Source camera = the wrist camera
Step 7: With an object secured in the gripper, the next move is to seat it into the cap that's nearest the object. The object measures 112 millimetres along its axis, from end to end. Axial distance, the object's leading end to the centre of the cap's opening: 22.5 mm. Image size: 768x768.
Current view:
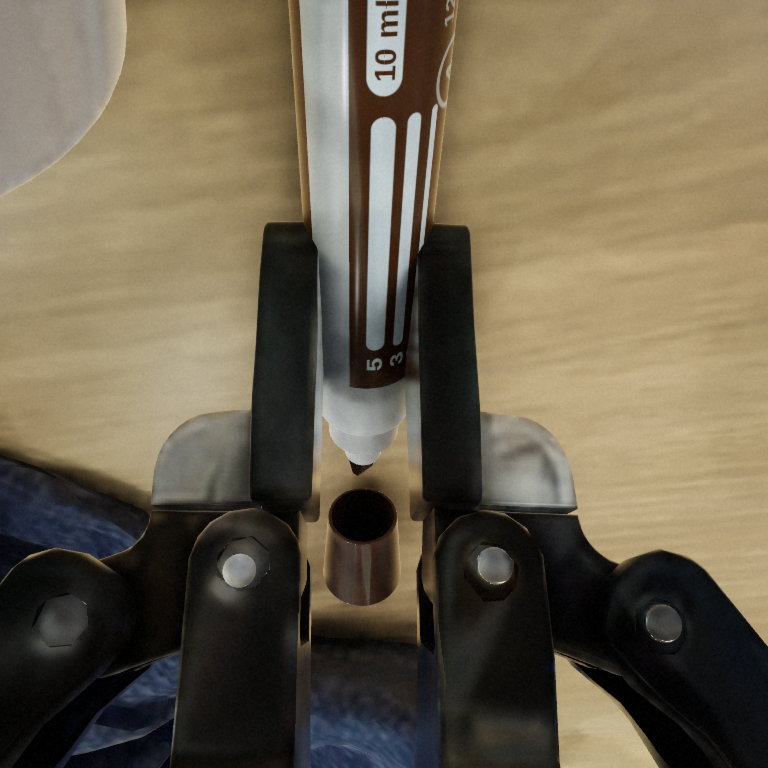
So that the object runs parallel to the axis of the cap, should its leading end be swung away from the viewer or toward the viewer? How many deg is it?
Toward, 3°

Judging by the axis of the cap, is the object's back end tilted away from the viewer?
No

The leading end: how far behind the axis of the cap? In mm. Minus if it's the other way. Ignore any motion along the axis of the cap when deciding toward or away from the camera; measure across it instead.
-5.7

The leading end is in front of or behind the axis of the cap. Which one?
In front

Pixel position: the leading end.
(364, 470)

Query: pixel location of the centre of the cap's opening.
(362, 514)

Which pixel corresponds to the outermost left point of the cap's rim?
(331, 514)

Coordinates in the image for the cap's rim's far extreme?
(363, 489)

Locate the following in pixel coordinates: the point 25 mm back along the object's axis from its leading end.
(366, 382)

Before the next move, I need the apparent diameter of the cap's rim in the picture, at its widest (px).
63 px

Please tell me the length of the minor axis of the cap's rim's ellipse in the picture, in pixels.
51 px

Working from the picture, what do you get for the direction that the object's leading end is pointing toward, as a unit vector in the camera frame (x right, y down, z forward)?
[-0.04, 0.68, 0.73]

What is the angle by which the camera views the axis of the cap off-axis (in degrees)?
36°

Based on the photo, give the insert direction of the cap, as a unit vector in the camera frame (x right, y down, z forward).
[-0.03, 0.72, 0.69]

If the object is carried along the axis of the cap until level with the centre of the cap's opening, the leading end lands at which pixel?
(363, 536)
